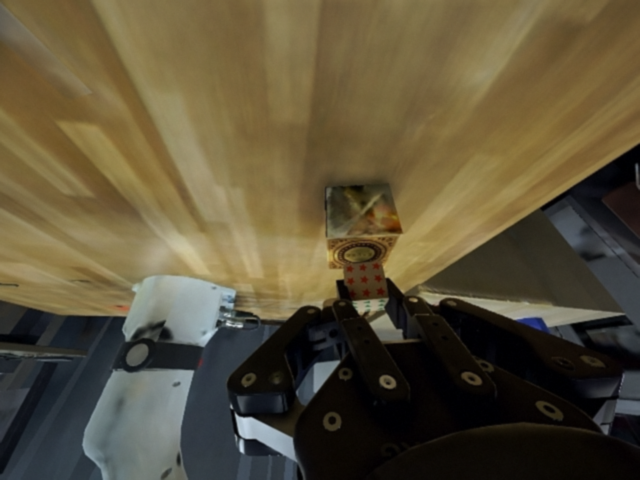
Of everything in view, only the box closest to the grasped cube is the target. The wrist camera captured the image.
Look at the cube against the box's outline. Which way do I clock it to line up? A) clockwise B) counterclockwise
A
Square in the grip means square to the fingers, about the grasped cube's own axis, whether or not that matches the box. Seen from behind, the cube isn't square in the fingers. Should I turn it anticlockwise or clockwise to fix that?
clockwise
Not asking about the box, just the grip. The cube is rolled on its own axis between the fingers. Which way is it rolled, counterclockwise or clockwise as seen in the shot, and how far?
Counterclockwise, 8°
